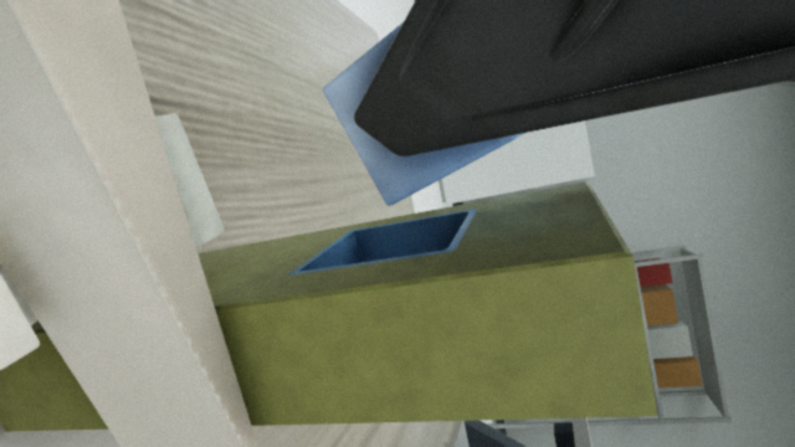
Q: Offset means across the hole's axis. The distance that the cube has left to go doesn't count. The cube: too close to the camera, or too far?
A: Too far
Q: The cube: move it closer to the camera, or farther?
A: Closer
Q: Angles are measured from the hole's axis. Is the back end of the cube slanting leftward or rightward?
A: It slants leftward.
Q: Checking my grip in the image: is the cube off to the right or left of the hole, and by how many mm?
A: Right, 20 mm
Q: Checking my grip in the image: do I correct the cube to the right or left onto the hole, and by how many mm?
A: Left, 20 mm
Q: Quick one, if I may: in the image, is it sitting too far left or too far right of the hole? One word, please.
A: right
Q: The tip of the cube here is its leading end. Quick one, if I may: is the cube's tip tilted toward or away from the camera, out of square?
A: Toward
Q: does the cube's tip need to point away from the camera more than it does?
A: yes
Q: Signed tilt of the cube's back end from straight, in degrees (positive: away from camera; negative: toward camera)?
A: +6°
